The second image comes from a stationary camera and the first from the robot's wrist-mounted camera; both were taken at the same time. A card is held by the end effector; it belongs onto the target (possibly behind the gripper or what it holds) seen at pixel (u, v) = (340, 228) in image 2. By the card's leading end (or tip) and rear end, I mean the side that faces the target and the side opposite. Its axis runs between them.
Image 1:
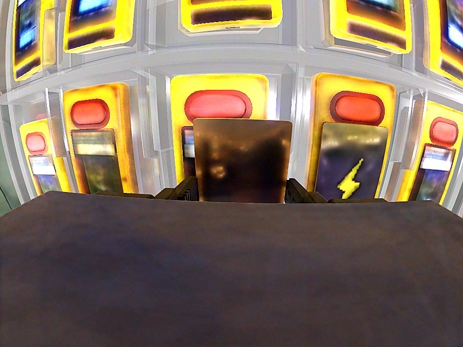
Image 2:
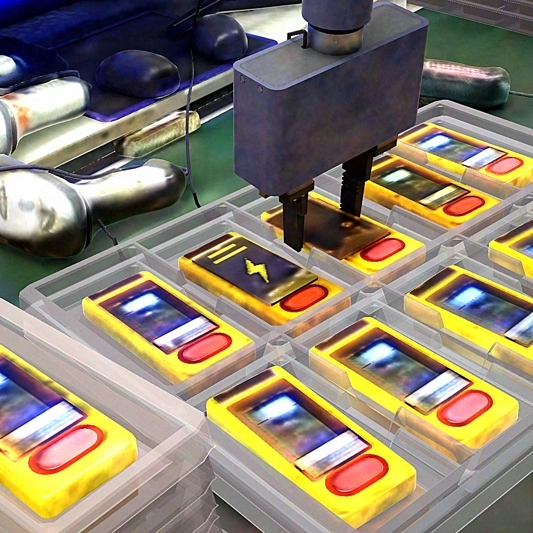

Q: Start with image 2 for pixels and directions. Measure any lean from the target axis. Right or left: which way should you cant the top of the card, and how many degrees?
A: Right, 2 degrees
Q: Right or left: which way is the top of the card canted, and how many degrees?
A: Left, 2 degrees
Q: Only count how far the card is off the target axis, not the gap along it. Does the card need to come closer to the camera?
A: No.
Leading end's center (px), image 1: (241, 188)
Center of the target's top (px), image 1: (218, 178)
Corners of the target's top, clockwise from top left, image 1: (168, 76), (269, 74), (257, 254), (184, 249)
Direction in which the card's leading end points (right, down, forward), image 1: [0.07, -0.42, 0.91]
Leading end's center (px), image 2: (323, 228)
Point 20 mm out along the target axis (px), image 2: (340, 206)
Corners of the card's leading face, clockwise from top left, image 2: (259, 223), (310, 197), (389, 233), (338, 261)
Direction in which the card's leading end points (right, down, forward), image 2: [0.07, 0.85, 0.53]
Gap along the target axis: 5.3 mm
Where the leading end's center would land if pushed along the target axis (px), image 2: (323, 233)
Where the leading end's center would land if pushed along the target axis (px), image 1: (241, 185)
